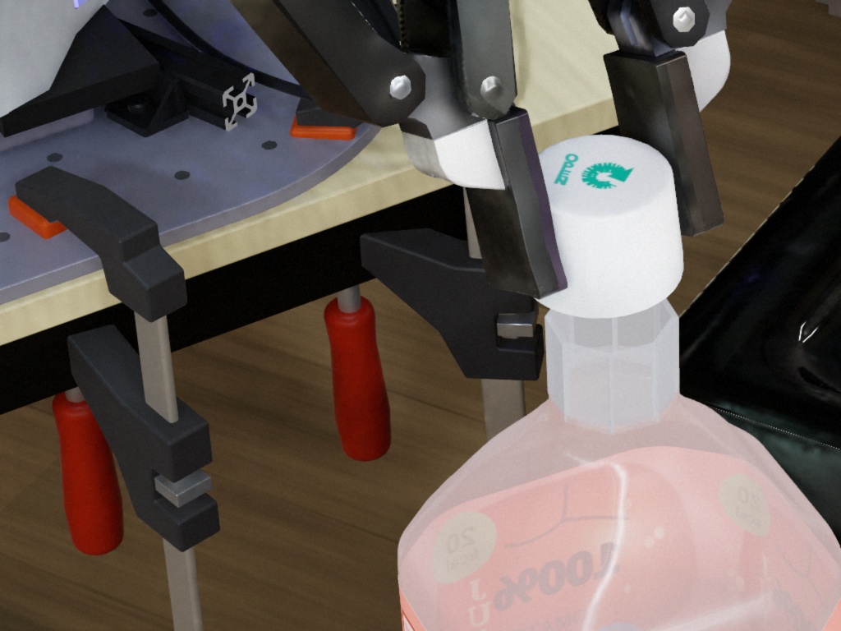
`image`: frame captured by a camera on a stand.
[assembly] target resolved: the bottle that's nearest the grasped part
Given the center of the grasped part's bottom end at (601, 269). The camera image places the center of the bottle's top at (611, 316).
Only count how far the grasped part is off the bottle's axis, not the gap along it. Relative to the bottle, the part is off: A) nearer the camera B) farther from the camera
A

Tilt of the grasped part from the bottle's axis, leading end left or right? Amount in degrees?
0°
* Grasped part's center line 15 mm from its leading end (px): (599, 209)
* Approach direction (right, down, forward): [0.06, 0.80, 0.60]
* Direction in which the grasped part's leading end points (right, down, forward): [0.06, 0.79, 0.61]
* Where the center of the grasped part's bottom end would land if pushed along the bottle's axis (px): (603, 337)
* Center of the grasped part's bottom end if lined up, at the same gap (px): (609, 249)
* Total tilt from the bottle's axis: 1°
